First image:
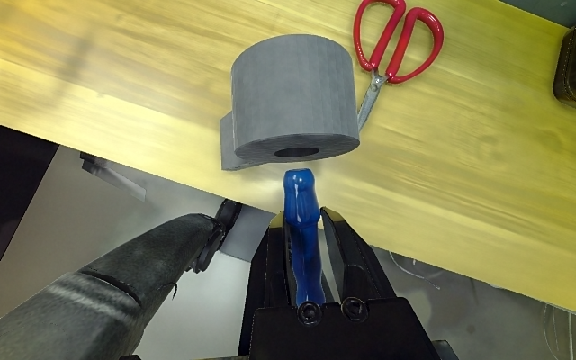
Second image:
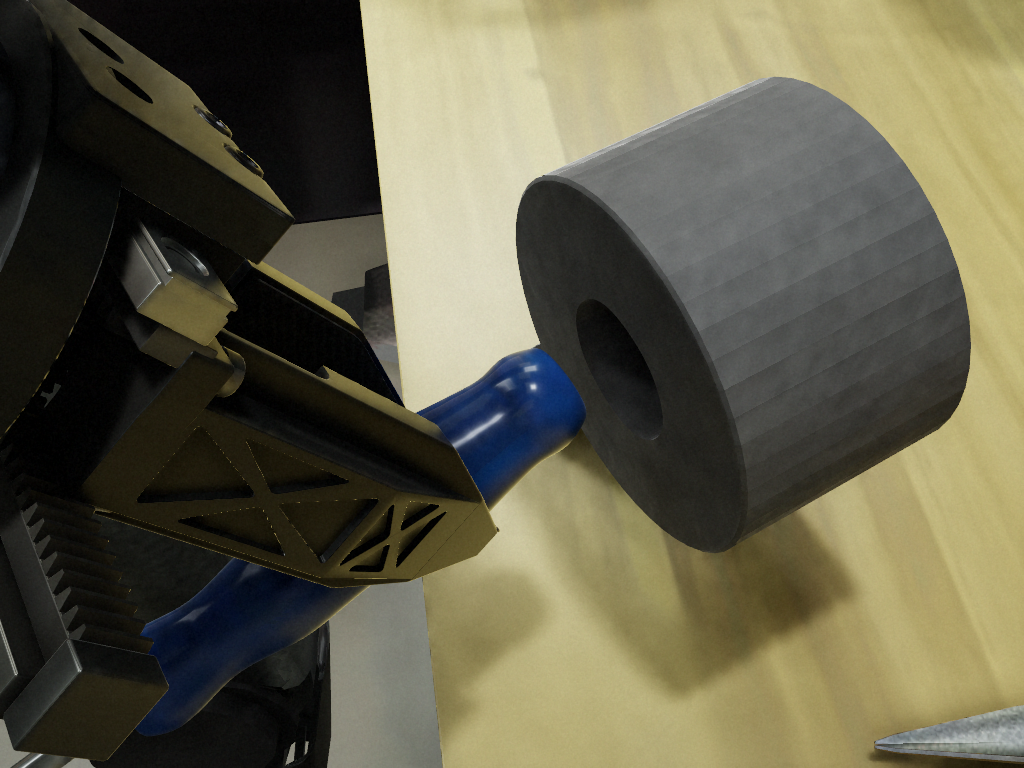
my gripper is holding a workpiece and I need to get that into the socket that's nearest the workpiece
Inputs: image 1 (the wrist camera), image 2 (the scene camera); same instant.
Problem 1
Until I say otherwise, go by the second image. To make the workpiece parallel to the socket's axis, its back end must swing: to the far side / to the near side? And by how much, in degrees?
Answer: 8.2° to the near side
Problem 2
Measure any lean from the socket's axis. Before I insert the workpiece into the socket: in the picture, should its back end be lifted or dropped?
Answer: Lifted
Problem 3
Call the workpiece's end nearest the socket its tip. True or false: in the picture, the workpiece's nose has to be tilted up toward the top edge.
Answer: False
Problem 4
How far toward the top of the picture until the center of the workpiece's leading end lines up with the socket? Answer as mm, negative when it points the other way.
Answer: -3
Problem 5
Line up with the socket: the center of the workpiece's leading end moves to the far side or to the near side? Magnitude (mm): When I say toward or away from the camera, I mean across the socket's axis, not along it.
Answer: 3 mm to the far side
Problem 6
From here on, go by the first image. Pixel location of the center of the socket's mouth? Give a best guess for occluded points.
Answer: (296,152)
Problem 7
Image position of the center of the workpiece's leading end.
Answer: (297,169)
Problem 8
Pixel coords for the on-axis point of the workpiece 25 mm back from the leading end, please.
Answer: (301,211)
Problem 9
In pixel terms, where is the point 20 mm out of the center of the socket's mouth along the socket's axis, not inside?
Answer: (298,185)
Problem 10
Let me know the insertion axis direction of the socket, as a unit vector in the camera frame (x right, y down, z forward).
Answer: [-0.07, -0.99, 0.08]
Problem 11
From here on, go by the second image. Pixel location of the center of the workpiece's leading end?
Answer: (563,380)
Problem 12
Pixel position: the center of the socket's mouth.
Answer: (617,370)
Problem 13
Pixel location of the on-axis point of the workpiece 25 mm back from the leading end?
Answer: (445,466)
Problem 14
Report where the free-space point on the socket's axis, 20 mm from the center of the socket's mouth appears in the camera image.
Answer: (520,419)
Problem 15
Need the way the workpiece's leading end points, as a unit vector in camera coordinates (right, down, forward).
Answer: [0.80, -0.58, 0.13]
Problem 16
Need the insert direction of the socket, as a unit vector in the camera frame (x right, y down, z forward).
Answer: [0.86, -0.43, 0.26]
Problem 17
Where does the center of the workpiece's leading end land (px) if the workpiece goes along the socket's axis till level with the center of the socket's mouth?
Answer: (616,354)
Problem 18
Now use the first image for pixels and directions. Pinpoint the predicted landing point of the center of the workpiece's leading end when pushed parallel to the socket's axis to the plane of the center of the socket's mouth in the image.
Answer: (296,151)
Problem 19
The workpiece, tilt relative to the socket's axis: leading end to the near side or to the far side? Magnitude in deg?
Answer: 12.3° to the near side
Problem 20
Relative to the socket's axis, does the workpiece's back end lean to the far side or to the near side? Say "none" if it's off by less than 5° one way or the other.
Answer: Far side
